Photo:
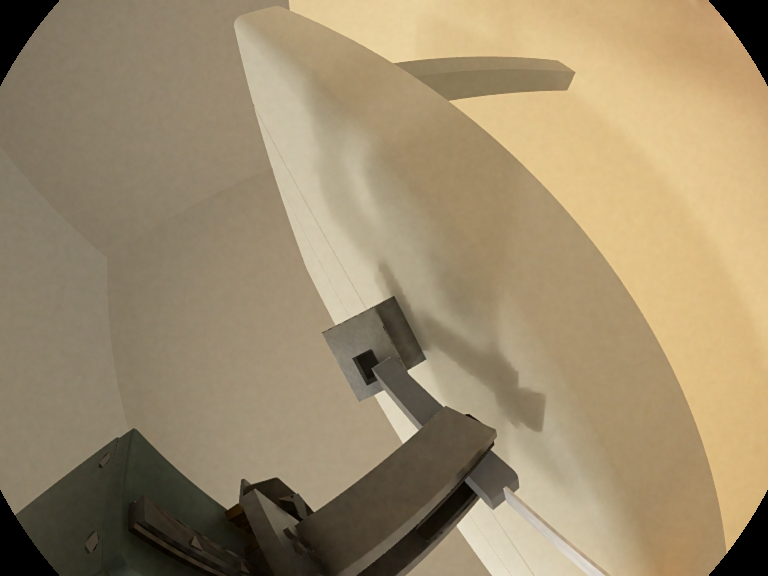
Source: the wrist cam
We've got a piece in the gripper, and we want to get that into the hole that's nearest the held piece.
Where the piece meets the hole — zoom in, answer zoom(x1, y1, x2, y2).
zoom(320, 300, 460, 440)
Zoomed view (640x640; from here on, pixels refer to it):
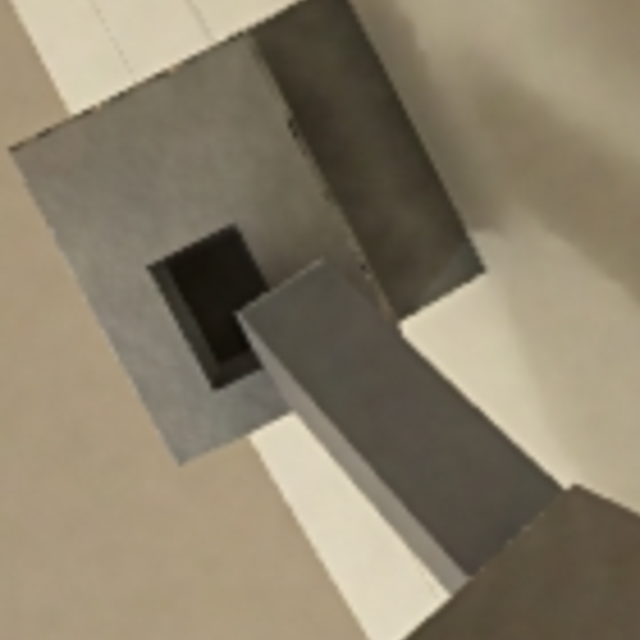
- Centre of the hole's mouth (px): (224, 308)
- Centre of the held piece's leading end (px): (294, 322)
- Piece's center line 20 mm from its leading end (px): (369, 403)
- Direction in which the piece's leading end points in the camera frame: [-0.41, -0.23, 0.88]
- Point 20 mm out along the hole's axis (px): (216, 347)
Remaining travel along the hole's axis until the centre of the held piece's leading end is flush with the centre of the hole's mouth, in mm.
Unclear from nearly end-on: probably 0 to 13 mm. A side view would settle it.
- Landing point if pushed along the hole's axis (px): (294, 313)
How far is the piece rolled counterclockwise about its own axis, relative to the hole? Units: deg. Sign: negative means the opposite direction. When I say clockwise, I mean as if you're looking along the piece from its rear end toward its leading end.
1
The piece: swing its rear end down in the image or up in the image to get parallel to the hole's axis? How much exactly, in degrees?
16 degrees up
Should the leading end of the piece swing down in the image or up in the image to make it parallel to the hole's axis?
Down
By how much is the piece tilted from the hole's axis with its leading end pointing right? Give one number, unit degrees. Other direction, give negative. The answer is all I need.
-24
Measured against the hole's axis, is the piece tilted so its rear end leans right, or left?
Right
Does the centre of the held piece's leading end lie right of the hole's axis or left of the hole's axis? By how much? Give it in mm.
9 mm right
